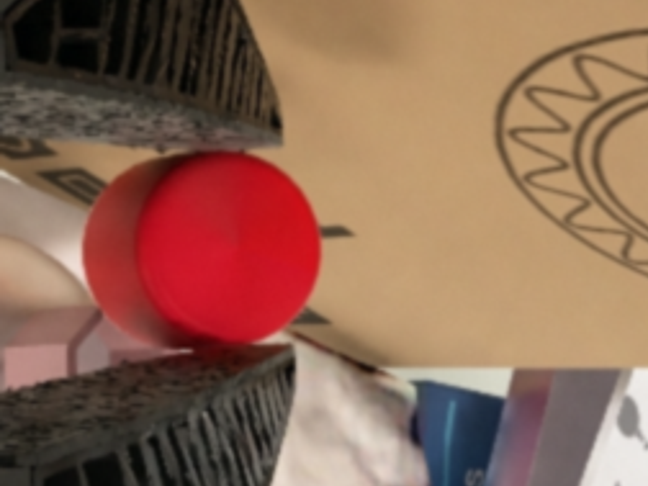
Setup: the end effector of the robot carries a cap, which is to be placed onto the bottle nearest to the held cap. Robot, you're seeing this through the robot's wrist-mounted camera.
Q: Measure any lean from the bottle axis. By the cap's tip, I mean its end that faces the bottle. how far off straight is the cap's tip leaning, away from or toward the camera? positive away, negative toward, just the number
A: +16°

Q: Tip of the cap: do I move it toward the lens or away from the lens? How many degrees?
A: Toward the lens, 16°

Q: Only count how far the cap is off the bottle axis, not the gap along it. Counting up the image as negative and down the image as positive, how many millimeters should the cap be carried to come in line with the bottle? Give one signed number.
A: +14.5 mm

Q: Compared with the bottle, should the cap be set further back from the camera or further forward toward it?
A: Further back

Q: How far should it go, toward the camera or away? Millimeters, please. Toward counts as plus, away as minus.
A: -3.9 mm
